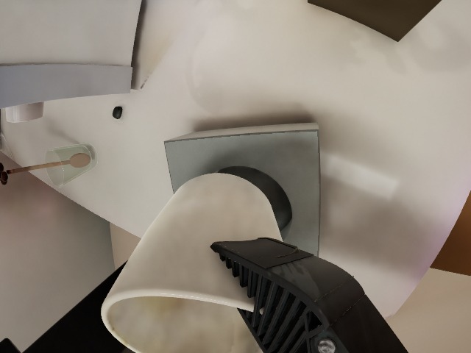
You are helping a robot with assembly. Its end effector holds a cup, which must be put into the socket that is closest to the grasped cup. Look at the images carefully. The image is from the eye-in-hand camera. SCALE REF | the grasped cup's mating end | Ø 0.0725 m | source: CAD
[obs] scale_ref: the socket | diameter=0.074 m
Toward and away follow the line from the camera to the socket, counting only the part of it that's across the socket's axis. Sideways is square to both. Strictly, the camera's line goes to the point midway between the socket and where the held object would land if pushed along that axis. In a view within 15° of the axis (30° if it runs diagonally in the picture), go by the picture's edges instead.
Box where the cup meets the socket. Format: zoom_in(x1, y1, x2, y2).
zoom_in(20, 63, 310, 353)
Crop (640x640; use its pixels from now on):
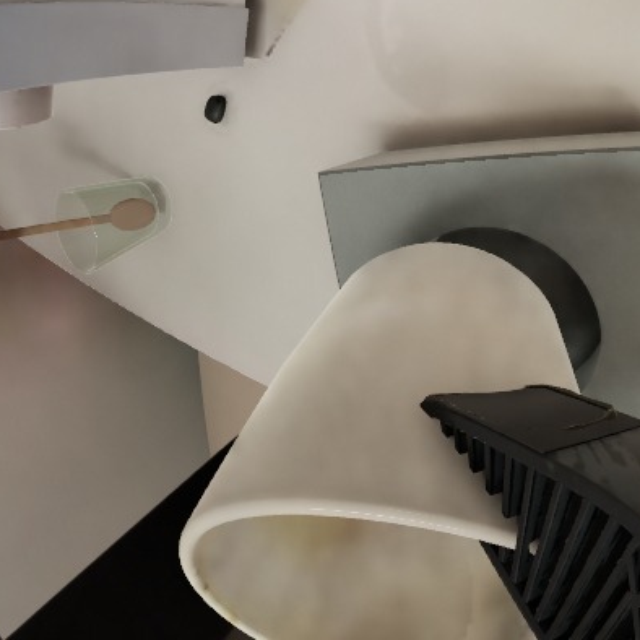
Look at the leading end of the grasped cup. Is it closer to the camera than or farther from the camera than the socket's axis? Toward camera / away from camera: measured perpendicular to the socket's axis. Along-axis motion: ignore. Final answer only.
Closer
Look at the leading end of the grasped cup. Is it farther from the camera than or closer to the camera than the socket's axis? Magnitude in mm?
Closer, 2.6 mm
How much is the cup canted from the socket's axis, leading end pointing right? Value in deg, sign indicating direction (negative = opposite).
-17
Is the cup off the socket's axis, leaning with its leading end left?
Yes
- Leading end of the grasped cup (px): (444,338)
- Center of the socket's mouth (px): (491,333)
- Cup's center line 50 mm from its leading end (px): (422,467)
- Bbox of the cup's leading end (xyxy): [339, 240, 553, 414]
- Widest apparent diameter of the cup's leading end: 216 px
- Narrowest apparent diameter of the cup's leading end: 172 px
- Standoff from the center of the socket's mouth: 22.2 mm
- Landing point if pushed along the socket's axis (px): (468,308)
